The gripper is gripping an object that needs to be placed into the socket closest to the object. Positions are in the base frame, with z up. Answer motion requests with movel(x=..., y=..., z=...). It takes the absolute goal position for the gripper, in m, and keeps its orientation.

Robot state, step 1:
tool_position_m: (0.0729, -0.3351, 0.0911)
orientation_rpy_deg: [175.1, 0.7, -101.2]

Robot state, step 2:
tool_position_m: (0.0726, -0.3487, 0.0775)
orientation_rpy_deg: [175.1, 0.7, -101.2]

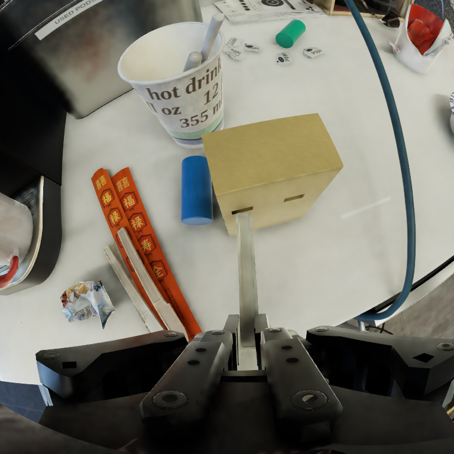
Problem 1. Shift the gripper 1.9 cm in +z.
movel(x=0.0726, y=-0.3487, z=0.0965)
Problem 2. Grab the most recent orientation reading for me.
[175.1, 0.7, -101.2]
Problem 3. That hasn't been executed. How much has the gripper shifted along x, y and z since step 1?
(-0.0003, -0.0136, -0.0136)
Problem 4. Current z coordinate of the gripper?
0.0775
